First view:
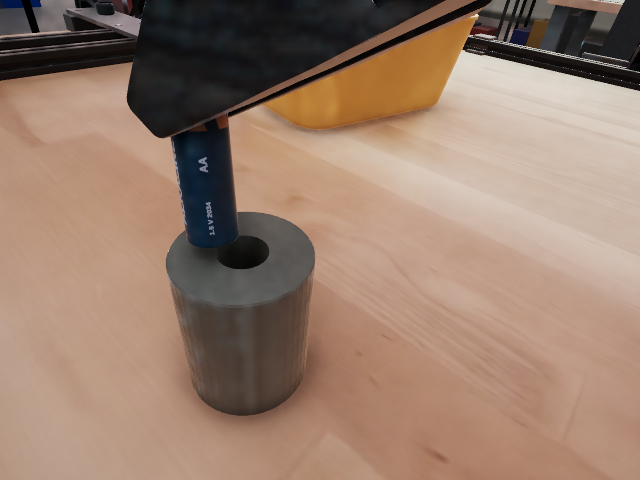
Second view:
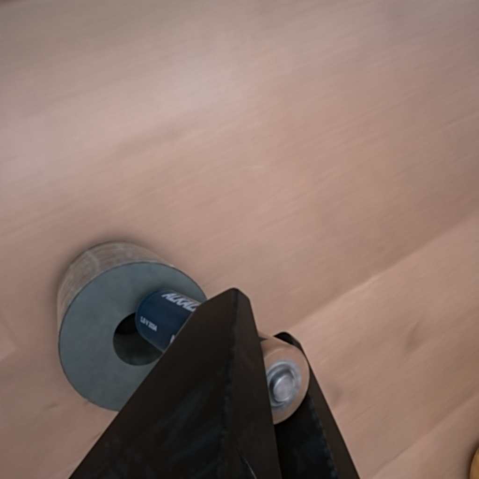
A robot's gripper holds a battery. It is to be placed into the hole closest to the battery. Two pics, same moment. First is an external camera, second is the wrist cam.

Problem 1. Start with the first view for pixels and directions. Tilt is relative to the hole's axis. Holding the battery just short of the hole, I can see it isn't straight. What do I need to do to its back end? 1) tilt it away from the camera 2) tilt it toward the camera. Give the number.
2
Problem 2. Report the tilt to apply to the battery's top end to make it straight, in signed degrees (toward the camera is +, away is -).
+12°
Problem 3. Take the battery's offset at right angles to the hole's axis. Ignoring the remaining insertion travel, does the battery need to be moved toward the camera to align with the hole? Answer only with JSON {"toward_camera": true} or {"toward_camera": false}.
{"toward_camera": true}
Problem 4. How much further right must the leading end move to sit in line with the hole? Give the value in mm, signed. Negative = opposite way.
8
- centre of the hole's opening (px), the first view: (242,251)
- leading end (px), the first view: (213,237)
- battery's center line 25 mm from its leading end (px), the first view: (202,147)
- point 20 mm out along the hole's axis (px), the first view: (239,190)
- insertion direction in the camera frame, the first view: [-0.08, 0.79, 0.61]
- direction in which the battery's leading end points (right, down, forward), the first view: [0.00, 0.90, 0.44]
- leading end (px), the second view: (160,314)
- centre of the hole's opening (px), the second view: (141,338)
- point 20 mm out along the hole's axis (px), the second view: (157,365)
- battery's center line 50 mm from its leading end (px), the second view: (284,388)
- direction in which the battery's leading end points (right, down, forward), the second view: [-0.57, -0.11, 0.82]
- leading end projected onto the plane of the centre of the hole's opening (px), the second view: (157,311)
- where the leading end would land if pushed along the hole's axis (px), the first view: (214,247)
